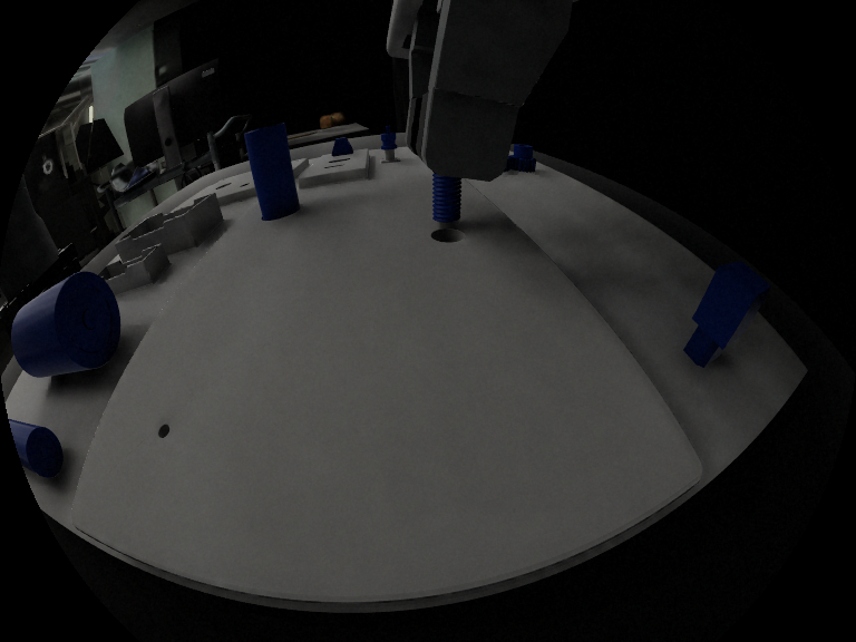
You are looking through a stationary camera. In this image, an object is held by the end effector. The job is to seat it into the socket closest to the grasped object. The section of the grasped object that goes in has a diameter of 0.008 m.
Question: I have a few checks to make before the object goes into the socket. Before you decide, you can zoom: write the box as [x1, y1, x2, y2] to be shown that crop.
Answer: [390, 160, 510, 280]
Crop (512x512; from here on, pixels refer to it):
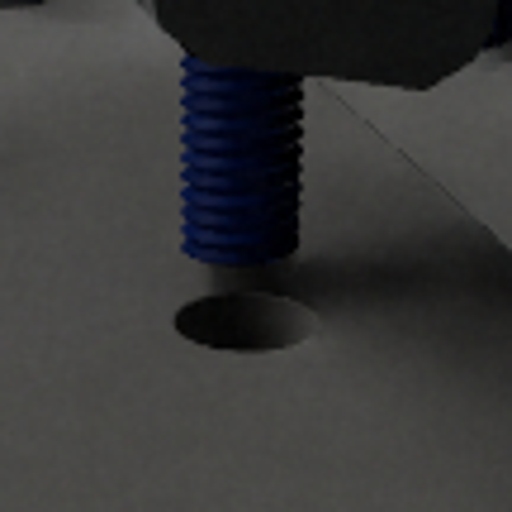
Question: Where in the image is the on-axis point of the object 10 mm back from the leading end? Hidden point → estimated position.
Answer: (242, 105)
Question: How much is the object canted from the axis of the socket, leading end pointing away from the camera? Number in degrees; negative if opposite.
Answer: -1
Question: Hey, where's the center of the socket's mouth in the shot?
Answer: (246, 319)
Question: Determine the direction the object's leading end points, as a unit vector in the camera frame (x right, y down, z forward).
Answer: [0.01, 0.77, 0.64]
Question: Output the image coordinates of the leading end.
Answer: (240, 246)
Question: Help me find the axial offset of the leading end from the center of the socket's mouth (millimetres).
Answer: 2 mm
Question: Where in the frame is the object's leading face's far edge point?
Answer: (240, 227)
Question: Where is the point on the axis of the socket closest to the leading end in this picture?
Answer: (246, 288)
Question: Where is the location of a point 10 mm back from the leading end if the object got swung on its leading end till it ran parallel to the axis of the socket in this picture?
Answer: (240, 106)
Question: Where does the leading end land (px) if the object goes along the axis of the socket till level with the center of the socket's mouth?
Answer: (240, 275)
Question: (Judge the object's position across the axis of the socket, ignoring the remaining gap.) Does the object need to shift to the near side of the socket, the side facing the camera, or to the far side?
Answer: near
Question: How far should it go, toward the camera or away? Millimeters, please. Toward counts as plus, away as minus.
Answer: +7 mm
